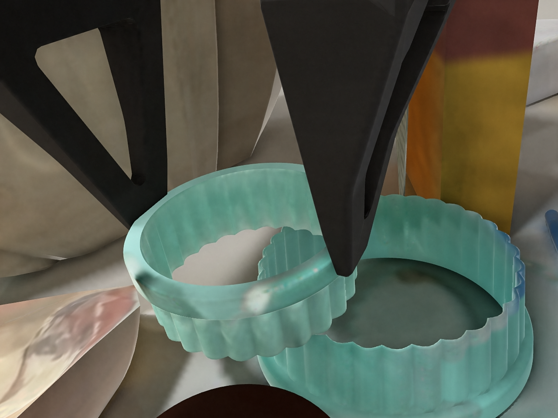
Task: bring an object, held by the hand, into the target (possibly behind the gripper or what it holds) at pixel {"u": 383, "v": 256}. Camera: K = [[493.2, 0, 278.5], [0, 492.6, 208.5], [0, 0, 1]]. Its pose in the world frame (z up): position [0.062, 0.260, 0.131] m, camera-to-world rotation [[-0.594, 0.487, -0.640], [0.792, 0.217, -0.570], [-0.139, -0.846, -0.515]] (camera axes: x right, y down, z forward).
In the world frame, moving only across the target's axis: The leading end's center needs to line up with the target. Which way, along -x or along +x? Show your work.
Move right ≈ 40.8 mm, along [-0.60, 0.80, 0.00]
Move to the far side ≈ 7.8 mm, along [-0.80, -0.60, 0.00]
x: 40.8 × -0.6 + 7.8 × -0.8 = -30.7 mm
Answer: -x

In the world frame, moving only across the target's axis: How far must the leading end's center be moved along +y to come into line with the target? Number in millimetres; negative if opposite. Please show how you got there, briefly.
Move right ≈ 40.8 mm, along [-0.60, 0.80, 0.00]
Move to the far side ≈ 7.8 mm, along [-0.80, -0.60, 0.00]
y: 40.8 × 0.8 + 7.8 × -0.6 = 28.0 mm
Answer: +28.0

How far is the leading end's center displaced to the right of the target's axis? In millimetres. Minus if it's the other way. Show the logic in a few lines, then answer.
Leading end at (256, 282), target at (383, 256)
Gap along the axis ≈ 1.6 mm
Pushed straight in, it lands at (257, 286)
Its miss has a component of 129.3 px left
Scale that way ≈ 3.17 px/mm
Offset = 129.3 / 3.17 = 40.8 mm
Answer: -40.8

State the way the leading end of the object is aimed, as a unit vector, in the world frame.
[0.00, 0.00, -1.00]

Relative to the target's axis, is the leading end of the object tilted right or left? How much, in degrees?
0°

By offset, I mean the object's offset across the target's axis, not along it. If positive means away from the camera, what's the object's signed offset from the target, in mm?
-7.8 mm

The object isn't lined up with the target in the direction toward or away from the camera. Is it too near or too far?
Too near

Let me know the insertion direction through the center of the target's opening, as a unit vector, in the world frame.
[0.00, 0.00, -1.00]

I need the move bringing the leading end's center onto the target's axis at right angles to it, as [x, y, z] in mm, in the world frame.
[-30.8, 27.9, 0.0]

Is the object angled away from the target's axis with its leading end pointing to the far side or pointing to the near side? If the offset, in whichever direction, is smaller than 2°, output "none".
none
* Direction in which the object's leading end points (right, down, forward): [0.14, 0.84, 0.52]
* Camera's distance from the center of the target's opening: 16.2 cm
